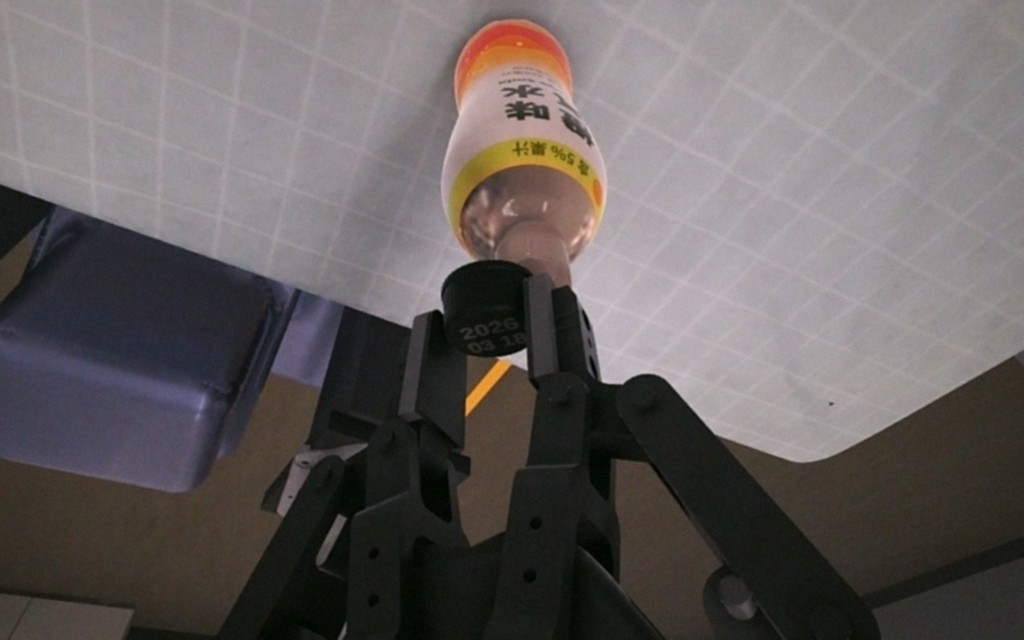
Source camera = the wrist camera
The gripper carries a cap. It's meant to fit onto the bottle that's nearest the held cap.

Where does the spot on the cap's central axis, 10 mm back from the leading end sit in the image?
[491, 317]
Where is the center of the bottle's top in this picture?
[533, 288]
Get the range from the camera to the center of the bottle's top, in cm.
17.6 cm
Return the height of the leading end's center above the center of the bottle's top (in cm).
0.57
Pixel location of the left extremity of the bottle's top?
[495, 290]
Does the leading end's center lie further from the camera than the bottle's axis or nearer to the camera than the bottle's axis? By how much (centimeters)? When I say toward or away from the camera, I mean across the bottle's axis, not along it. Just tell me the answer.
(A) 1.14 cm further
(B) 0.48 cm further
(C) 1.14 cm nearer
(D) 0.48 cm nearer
D
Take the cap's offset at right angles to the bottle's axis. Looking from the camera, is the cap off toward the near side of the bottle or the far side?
Near side
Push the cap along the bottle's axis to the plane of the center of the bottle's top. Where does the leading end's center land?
[490, 279]
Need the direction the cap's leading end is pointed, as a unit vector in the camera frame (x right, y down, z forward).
[-0.08, -0.82, 0.56]
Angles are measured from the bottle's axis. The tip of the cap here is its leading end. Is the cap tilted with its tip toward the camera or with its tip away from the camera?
It's tilted 12° with its tip toward the camera.
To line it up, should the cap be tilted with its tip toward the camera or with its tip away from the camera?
Tilt it 12° with its tip away from the camera.
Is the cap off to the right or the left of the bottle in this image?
The left
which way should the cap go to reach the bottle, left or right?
right
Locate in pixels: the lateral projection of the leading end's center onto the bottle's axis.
[535, 299]
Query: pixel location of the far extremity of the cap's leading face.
[492, 318]
